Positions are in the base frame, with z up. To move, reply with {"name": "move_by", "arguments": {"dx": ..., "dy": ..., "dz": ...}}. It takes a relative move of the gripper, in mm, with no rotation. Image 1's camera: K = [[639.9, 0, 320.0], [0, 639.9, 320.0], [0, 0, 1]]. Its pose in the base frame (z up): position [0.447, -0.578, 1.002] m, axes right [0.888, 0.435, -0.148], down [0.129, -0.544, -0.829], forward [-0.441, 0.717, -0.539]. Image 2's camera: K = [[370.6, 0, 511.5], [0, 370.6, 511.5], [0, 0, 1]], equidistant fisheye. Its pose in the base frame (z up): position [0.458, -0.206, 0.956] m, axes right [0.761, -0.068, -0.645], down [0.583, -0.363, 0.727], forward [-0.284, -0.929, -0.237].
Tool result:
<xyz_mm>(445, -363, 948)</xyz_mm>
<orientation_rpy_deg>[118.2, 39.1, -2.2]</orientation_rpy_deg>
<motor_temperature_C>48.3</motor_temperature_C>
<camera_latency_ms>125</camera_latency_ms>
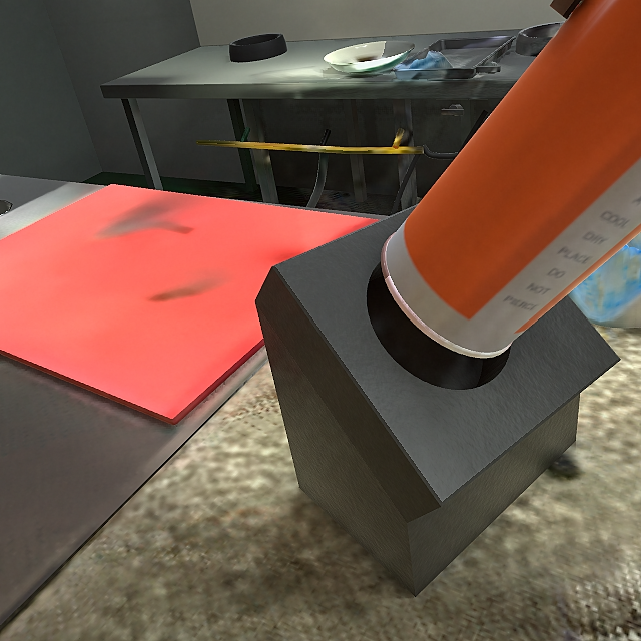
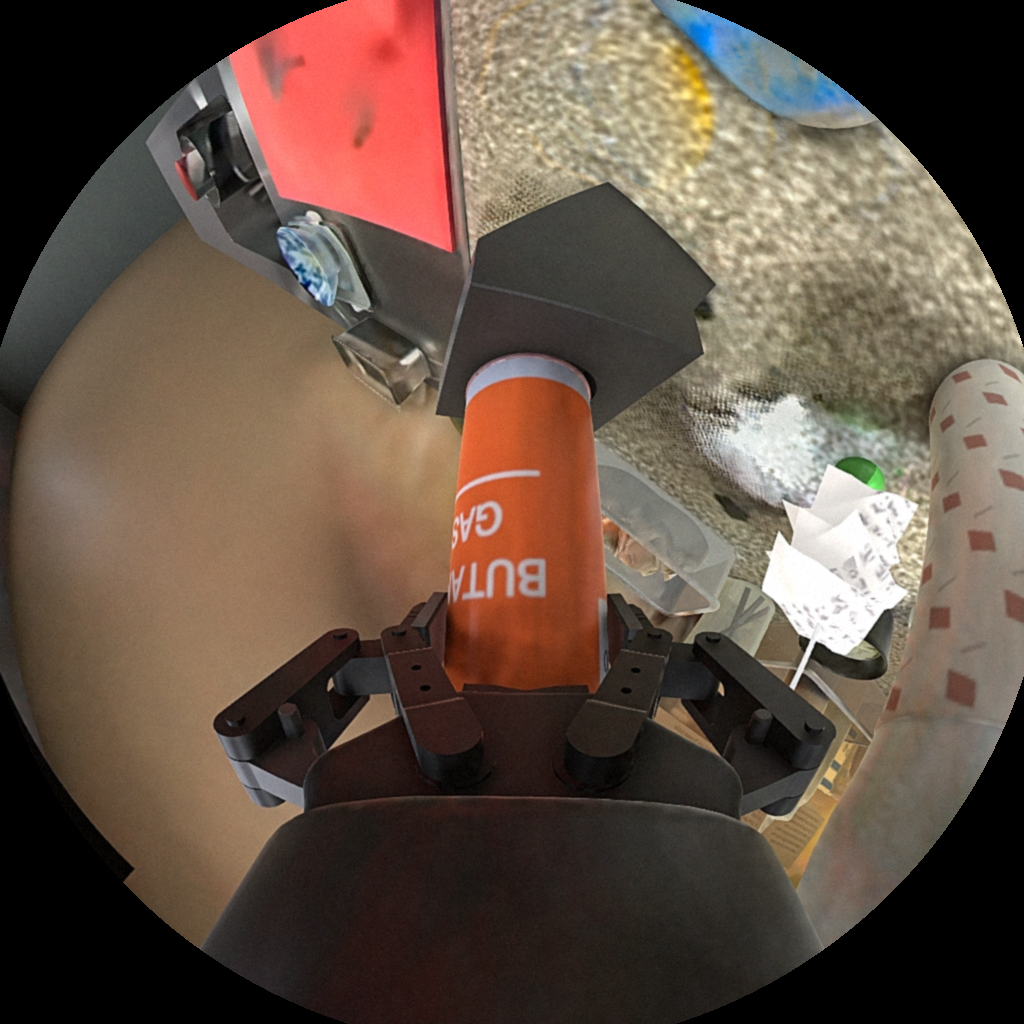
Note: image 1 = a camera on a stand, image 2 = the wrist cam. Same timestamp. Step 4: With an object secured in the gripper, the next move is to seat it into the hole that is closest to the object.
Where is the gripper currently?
(445, -363, 948)
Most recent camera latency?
125 ms
